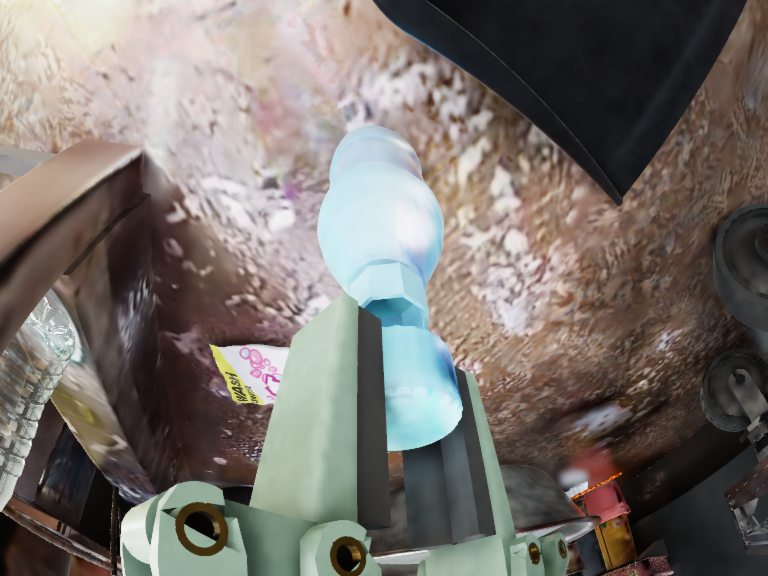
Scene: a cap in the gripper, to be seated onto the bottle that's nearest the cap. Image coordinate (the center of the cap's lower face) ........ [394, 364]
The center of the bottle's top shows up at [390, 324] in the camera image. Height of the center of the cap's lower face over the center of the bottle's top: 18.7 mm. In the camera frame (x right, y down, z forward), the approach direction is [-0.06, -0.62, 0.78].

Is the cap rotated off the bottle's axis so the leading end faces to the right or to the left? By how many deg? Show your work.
Leading end at [394, 364]
10 mm back along its center line: [397, 394]
If it were straight, that would be at [397, 393]
The difference has a component of 0.1 px to the right
At about 3.87 px/mm, that's 0.1 / 3.87 = 0.0 mm
Its rear end leans asin(0.0 / 10) = 0° that way
=> 0°
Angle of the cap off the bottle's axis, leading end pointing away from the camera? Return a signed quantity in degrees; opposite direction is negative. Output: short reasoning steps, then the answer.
Leading end at [394, 364]
10 mm back along its center line: [397, 394]
If it were straight, that would be at [397, 393]
The difference has a component of 0.5 px further from the camera
At about 2.16 px/mm, that's 0.5 / 2.16 = 0.2 mm
Its rear end leans asin(0.2 / 10) = 1° that way, so its leading end points nearer to the camera
=> -1
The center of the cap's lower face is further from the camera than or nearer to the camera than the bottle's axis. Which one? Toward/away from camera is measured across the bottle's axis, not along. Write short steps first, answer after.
Leading end at [394, 364], bottle at [390, 324]
Gap along the axis ≈ 18.7 mm
Pushed straight on, it lands at [389, 318]
Its miss has a component of 6.4 px nearer to the camera
Scale that way ≈ 2.28 px/mm
Offset = 6.4 / 2.28 = 2.8 mm
=> nearer
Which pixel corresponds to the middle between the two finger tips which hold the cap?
[390, 364]
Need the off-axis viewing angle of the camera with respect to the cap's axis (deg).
52°
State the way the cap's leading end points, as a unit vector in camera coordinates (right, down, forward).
[-0.06, -0.64, 0.77]
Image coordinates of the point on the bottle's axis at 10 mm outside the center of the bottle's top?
[392, 348]
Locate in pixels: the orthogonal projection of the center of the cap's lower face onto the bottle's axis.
[394, 370]
